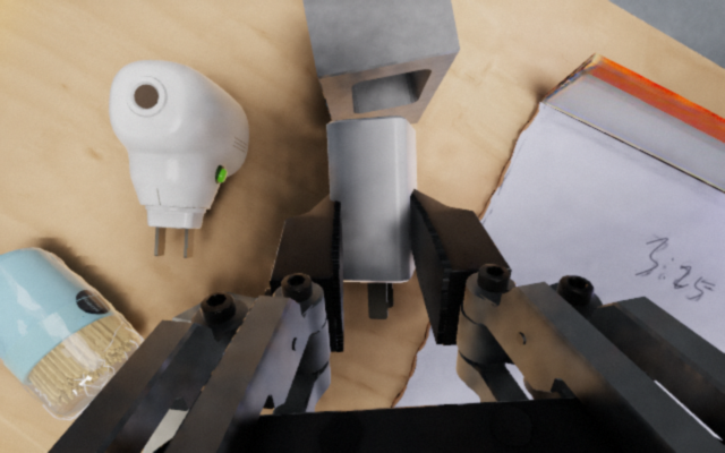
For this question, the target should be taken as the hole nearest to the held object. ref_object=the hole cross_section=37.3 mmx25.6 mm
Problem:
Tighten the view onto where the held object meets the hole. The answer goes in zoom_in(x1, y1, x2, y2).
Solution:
zoom_in(200, 10, 600, 410)
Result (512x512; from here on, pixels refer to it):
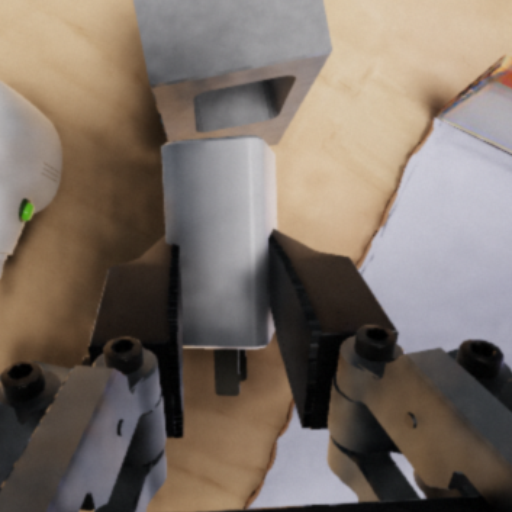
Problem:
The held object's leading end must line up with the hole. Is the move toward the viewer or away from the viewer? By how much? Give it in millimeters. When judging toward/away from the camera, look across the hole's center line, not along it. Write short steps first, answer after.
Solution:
Leading end at [223, 147], hole at [240, 107]
Gap along the axis ≈ 12.4 mm
Pushed straight in, it lands at [214, 98]
Its miss has a component of 15.0 px toward the viewer
Scale that way ≈ 1.16 px/mm
Offset = 15.0 / 1.16 = 12.9 mm
=> 12.9 mm away
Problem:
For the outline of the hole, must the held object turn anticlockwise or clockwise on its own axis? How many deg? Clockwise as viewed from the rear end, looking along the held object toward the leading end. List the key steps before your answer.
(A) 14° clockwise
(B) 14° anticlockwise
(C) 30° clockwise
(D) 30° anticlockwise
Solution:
Across its leading end, its midline runs from [178, 150] to [270, 143]
Matched to the hole, that would run from [176, 149] to [269, 145]
So it's rolled about 14° anticlockwise
=> A
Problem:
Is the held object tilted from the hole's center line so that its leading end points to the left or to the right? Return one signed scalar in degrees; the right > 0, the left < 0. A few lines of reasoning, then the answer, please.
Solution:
Leading end at [223, 147]
50 mm back along its center line: [230, 342]
If it were straight, that would be at [261, 342]
The difference has a component of 30.8 px to the left
At about 3.9 px/mm, that's 30.8 / 3.9 = 7.9 mm
Its rear end leans asin(7.9 / 50) = 9° that way, so its leading end points to the right
=> 9
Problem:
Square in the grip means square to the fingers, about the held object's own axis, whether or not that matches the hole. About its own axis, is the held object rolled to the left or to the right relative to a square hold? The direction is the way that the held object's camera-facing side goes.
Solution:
Left
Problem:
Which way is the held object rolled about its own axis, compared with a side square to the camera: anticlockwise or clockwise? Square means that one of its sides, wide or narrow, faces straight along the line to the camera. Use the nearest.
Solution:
Anticlockwise
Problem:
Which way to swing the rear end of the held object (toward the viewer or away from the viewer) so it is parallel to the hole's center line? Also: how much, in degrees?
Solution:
4° toward
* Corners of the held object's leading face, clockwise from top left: [156, 140], [261, 132], [276, 152], [195, 158]
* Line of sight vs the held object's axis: 82°
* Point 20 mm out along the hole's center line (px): [254, 179]
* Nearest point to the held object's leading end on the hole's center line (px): [249, 152]
